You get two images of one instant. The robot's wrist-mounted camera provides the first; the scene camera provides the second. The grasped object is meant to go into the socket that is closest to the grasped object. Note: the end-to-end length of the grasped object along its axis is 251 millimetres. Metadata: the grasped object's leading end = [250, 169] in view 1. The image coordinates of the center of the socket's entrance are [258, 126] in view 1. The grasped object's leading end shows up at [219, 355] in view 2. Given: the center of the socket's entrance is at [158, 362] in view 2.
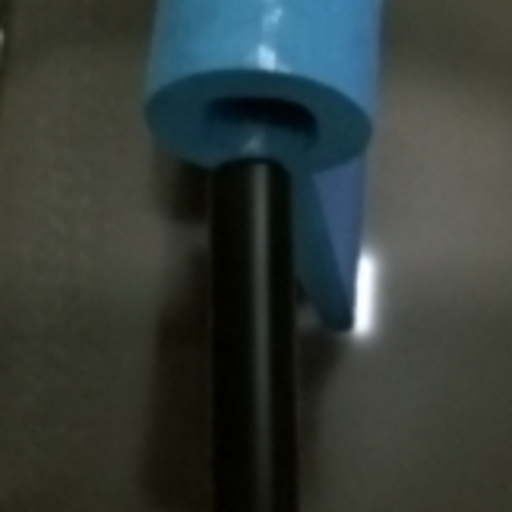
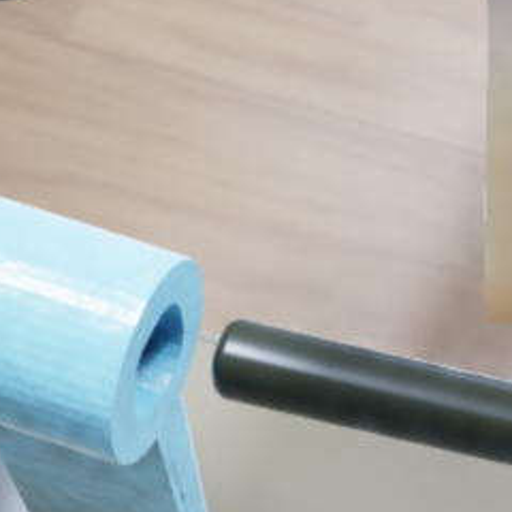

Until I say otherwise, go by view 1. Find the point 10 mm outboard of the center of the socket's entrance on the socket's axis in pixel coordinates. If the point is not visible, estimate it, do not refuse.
[249, 217]

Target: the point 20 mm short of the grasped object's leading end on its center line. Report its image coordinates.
[254, 371]

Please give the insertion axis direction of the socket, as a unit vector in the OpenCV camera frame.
[0.09, -0.98, 0.18]

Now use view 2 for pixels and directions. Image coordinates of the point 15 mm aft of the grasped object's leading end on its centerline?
[358, 388]

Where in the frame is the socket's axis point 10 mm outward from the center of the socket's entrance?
[245, 391]

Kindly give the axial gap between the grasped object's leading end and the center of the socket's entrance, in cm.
0.71

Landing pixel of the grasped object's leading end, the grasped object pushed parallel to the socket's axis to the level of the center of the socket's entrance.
[155, 335]

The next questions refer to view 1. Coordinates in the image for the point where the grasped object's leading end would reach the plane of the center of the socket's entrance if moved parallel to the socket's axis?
[256, 104]

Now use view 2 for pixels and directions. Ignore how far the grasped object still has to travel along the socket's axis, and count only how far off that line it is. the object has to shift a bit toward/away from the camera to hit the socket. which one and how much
away, 3.7 mm

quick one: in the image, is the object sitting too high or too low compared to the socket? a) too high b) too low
a

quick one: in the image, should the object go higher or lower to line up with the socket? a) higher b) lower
b

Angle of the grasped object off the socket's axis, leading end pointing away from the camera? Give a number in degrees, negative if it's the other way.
-3

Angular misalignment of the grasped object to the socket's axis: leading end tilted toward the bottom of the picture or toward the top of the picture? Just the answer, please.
down

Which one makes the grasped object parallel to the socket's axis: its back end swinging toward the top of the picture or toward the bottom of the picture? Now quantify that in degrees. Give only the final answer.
5° down

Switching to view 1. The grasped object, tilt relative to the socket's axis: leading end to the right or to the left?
left

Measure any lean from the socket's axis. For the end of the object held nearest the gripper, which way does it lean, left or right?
right
